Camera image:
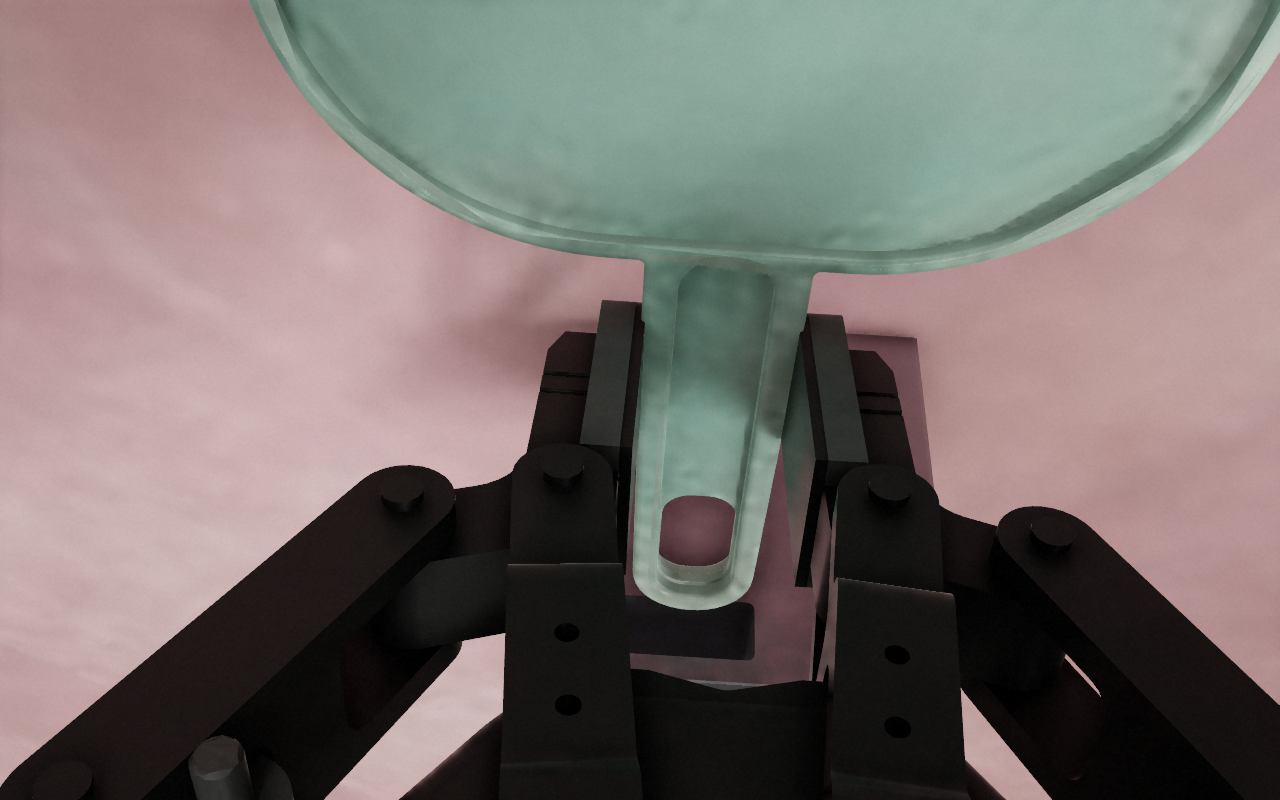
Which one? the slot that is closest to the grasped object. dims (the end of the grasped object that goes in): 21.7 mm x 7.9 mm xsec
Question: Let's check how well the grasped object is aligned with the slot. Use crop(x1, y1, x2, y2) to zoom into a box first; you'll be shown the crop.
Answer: crop(490, 320, 970, 800)
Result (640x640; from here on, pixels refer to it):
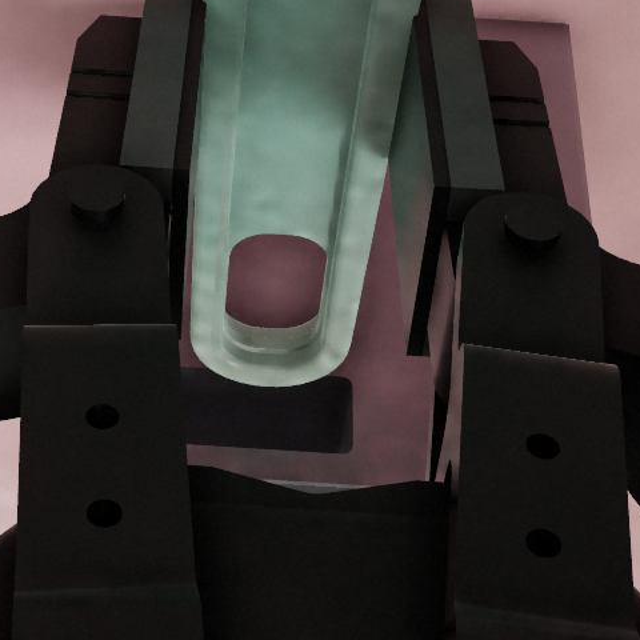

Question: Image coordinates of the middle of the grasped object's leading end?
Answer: [265, 367]

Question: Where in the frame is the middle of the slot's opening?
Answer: [259, 409]

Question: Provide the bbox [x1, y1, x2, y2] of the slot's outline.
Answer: [162, 365, 353, 454]

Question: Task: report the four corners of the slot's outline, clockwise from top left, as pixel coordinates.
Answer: [168, 365], [352, 377], [353, 454], [162, 442]

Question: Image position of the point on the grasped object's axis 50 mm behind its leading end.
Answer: [296, 104]

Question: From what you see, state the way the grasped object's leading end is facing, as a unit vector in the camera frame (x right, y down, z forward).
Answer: [-0.04, 0.72, 0.70]

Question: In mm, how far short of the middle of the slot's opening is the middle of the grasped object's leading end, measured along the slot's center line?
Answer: 3 mm

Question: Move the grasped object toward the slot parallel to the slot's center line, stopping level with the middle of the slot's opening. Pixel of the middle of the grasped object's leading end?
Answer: [263, 379]

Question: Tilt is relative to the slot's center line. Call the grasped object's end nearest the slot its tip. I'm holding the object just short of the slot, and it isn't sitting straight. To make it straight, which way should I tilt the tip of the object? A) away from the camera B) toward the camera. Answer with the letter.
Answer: A

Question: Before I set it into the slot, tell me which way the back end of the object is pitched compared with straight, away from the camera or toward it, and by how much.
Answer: Away from the camera by 7°

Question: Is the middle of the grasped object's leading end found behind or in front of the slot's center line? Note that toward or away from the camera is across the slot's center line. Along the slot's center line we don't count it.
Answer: Behind

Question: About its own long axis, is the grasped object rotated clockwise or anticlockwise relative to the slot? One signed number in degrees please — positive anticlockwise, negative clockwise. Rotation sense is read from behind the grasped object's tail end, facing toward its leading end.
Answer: 0
